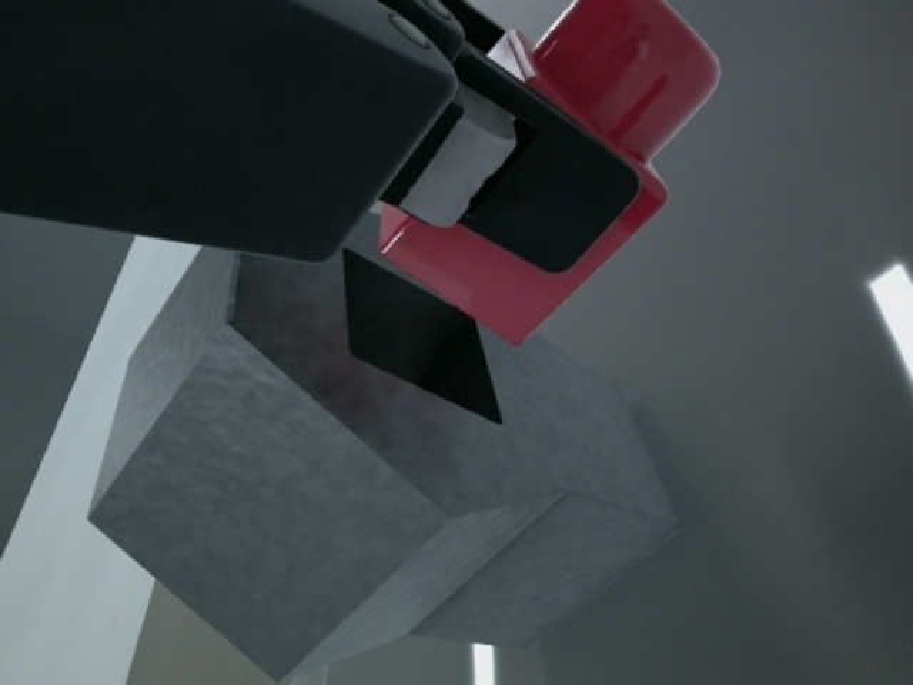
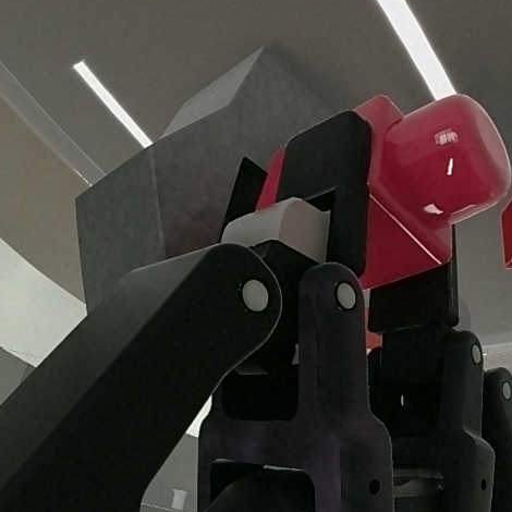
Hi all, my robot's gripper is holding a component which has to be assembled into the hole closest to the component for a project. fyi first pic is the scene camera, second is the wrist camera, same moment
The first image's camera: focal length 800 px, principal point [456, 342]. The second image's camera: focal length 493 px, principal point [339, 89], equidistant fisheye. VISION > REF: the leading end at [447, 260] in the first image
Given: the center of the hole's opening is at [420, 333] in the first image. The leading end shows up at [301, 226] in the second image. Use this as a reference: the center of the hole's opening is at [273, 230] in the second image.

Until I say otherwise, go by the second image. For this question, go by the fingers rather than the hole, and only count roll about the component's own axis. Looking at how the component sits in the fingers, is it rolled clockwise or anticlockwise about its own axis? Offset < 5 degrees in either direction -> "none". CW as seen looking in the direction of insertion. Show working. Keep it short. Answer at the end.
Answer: Across its leading end, its midline runs from [261, 191] to [338, 256]
Square in the fingers, that would run from [259, 200] to [339, 248]
So it's rolled about 10° clockwise
=> Clockwise
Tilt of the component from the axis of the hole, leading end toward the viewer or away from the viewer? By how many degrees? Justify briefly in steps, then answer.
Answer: If it were straight, the component would be seen about 50° from end-on
It's seen about 52° from end-on
Its rear end leans 52 - 50 = 2° away from the viewer, so its leading end points toward the viewer
=> Toward, 2 degrees
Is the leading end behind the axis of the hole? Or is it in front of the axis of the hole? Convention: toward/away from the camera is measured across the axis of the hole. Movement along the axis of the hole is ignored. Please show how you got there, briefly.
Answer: The second image: leading end at [301, 226], hole at [273, 230]
The first image: leading end at [447, 260], hole at [420, 333]
Let g be the gap along the axis, d the offset away from the second image's camera, and s the offset downward in the second image
s ≈ 1.6 mm
In the second image it looks 7.7 mm out along the axis: 0.72 g + 0.69 d - 0.01 s = 7.7
In the first image it looks 13.7 mm out along the axis: 0.89 g - 0.14 d - 0.43 s = 13.7
Solving: g = 15.4 mm, d = -4.9 mm
=> In front
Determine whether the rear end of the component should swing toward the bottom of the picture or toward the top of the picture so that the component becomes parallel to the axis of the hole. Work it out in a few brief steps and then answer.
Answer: Leading end at [301, 226]
50 mm back along its center line: [465, 152]
If it were straight, that would be at [466, 161]
The difference has a component of 8.2 px toward the top of the picture
At about 4.5 px/mm, that's 8.2 / 4.5 = 1.8 mm
Its rear end leans asin(1.8 / 50) = 2° that way, so its leading end points toward the bottom of the picture
=> Down
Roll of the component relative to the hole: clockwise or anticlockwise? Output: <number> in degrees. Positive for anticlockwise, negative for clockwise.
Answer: -7
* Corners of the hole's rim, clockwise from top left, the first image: [342, 245], [474, 317], [504, 427], [349, 354]
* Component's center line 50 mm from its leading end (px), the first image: [643, 48]
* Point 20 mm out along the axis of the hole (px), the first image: [483, 260]
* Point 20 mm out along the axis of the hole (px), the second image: [322, 212]
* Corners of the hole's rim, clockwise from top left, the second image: [243, 154], [319, 211], [304, 305], [213, 254]
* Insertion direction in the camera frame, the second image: [-0.76, 0.43, 0.49]
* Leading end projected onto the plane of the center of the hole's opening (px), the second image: [264, 239]
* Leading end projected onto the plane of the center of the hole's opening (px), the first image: [400, 316]
